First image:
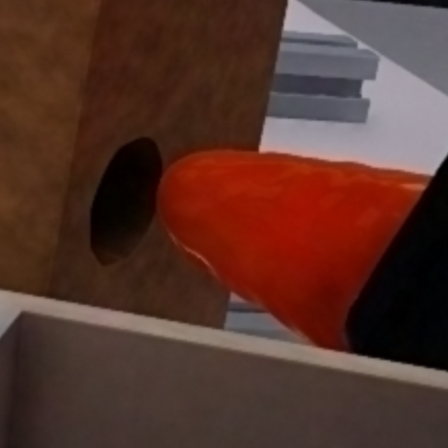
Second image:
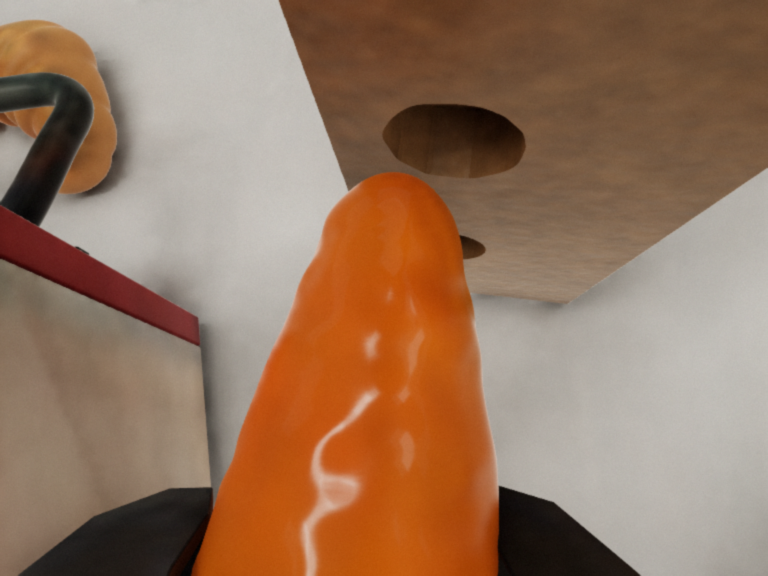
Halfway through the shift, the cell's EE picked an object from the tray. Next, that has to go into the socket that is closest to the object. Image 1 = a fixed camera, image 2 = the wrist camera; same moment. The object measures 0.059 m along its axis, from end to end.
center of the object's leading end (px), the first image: (163, 184)
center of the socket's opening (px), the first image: (126, 200)
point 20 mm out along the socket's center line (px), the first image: (252, 245)
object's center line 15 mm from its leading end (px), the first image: (260, 221)
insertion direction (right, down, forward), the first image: [-0.84, -0.27, 0.48]
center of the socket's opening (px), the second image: (454, 145)
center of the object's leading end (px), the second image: (400, 177)
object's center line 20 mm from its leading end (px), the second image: (379, 345)
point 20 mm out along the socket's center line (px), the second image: (436, 291)
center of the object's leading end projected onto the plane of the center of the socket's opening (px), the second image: (408, 116)
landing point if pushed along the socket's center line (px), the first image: (112, 166)
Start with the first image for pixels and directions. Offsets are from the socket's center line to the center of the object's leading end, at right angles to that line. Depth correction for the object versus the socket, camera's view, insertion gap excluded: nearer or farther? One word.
farther
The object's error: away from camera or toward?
Toward the camera.
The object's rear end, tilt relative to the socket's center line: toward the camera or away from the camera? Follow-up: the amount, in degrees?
1° away
